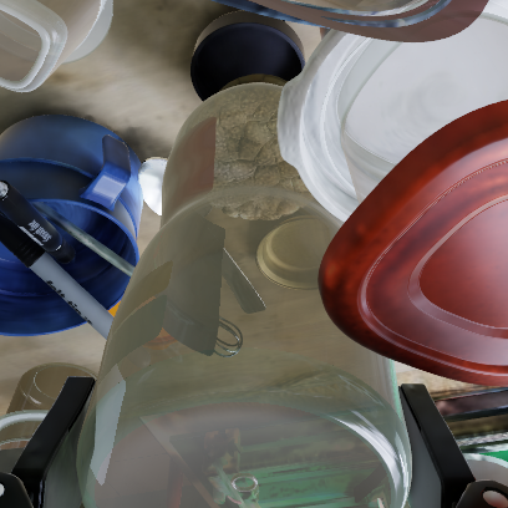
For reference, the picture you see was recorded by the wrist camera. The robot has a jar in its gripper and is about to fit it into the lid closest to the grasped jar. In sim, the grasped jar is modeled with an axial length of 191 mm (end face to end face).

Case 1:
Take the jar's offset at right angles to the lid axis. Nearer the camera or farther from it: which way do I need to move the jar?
Nearer the camera.
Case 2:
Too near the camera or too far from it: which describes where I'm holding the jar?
Too far from it.
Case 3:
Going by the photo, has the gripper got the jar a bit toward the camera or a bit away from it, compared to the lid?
A bit away from the camera, 19 mm.
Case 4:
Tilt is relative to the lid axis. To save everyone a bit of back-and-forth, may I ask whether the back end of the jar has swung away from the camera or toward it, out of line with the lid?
Toward
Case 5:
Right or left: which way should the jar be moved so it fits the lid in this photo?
left
